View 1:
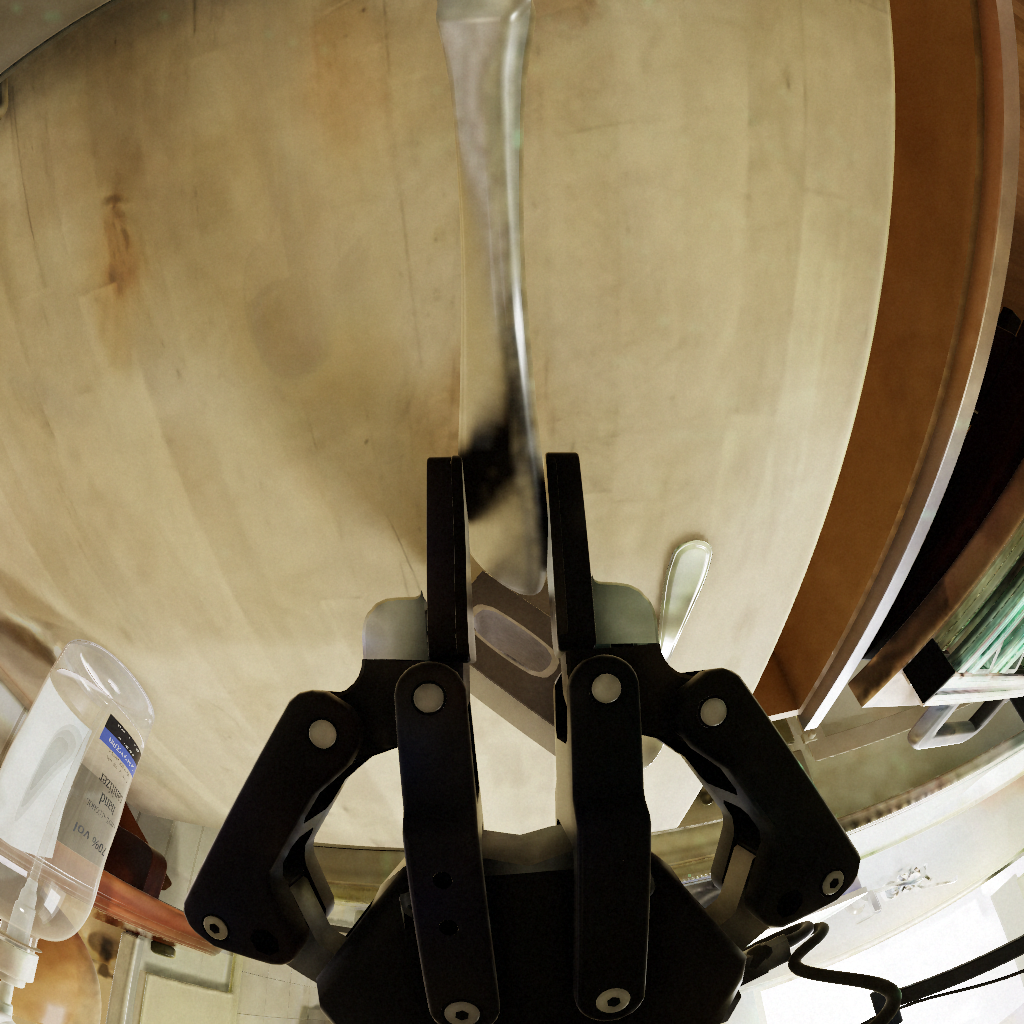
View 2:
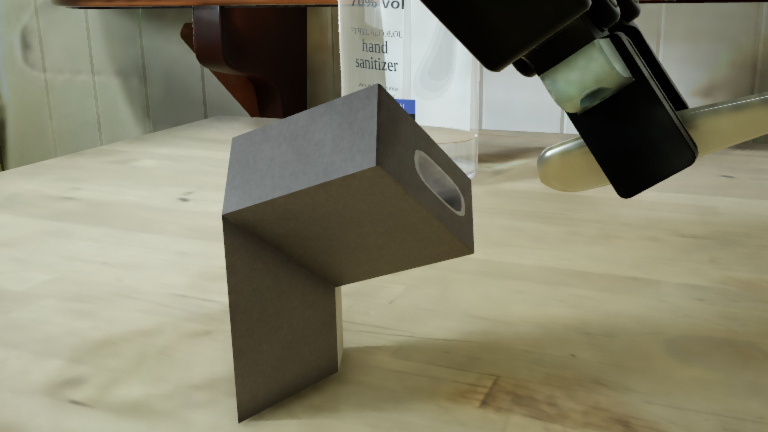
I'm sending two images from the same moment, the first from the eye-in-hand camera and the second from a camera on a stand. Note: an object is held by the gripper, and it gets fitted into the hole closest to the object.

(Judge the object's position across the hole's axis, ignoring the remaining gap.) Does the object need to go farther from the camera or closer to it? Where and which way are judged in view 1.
Closer to the camera, by 5.8 mm.
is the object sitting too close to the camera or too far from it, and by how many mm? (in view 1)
too far from the camera, 5.8 mm
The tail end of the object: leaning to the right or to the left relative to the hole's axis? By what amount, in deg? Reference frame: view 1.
right, 1°
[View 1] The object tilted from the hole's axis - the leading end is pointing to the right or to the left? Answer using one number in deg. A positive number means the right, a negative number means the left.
-1
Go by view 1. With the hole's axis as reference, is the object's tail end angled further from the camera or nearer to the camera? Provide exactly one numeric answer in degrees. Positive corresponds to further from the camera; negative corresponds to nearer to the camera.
0
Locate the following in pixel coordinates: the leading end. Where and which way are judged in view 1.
(505, 578)
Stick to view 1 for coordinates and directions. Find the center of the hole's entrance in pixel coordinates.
(511, 640)
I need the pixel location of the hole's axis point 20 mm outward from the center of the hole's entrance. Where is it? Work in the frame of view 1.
(508, 614)
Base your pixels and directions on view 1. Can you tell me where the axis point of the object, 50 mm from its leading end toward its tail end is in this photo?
(497, 444)
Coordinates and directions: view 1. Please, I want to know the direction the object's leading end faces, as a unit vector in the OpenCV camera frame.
[0.02, 0.57, 0.82]
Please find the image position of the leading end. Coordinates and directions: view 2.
(540, 176)
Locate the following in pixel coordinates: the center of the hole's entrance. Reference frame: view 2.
(441, 184)
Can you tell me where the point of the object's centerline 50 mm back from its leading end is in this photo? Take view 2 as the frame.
(727, 125)
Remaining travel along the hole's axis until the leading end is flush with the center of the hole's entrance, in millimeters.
29.6 mm
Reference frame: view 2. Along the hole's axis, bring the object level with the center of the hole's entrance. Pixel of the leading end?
(447, 202)
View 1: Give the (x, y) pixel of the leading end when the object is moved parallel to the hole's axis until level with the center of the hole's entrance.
(510, 622)
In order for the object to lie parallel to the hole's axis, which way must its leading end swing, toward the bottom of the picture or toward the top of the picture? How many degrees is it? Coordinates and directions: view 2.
0°
